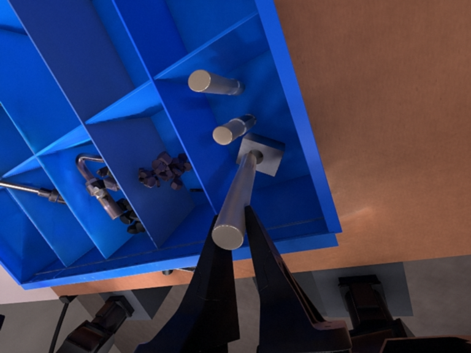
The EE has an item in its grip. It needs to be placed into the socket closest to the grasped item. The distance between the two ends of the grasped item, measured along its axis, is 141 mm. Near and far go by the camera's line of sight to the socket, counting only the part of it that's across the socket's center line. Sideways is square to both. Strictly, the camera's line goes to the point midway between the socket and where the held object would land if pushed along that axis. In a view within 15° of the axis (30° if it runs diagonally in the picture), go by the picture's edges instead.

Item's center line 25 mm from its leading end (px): (247, 166)
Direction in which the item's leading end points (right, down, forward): [0.15, -0.40, 0.91]
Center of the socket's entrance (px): (255, 156)
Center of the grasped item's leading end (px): (249, 159)
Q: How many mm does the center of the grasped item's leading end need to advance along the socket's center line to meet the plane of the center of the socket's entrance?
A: Can't tell exactly at this size: probably 0 to 17 mm. A closer look would settle it.
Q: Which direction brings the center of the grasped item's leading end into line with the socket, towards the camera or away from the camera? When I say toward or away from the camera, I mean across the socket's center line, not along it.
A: Towards
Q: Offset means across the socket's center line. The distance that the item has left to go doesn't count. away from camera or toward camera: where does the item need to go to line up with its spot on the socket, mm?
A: toward camera, 4.1 mm
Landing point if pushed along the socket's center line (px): (250, 157)
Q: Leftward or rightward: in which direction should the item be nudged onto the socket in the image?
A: Rightward
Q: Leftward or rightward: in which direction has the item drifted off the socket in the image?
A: Leftward
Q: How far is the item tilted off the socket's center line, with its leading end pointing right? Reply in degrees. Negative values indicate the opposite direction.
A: -5
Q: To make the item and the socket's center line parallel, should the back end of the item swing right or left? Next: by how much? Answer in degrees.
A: 5 degrees left
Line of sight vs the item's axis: 19 degrees
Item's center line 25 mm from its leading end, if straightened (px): (245, 165)
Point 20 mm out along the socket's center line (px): (252, 161)
